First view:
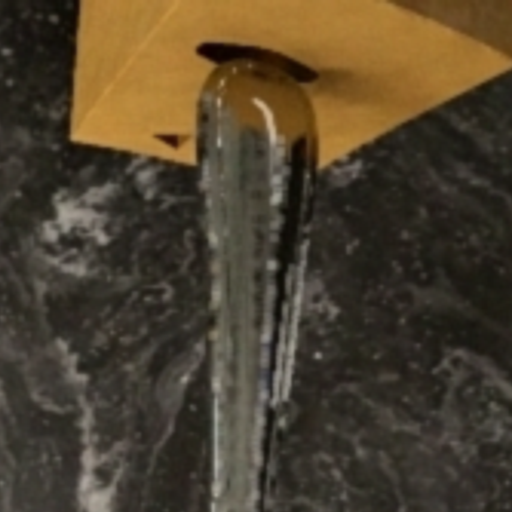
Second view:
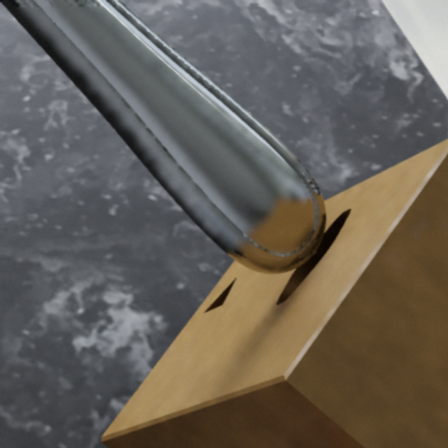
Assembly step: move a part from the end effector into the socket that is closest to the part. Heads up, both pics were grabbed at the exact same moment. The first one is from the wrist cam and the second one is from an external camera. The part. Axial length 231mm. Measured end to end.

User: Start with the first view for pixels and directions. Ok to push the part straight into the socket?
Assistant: No. Tilt the part's back end 5° away from the camera, pivoting on its leading end. Then guide it straight in.
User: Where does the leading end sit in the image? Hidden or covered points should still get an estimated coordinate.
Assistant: (258, 65)
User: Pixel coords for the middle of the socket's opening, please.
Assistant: (257, 62)
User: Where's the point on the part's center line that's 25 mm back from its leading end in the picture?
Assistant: (257, 176)
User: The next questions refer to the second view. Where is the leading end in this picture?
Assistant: (311, 254)
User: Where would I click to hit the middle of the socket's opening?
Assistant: (314, 256)
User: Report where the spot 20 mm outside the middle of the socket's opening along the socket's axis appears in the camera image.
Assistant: (228, 180)
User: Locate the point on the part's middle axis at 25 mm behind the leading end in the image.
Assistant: (211, 154)
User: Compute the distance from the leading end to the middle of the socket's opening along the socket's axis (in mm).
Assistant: 0.6
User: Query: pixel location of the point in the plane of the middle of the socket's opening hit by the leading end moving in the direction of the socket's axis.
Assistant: (314, 256)
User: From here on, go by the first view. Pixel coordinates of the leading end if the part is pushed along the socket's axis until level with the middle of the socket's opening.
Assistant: (258, 62)
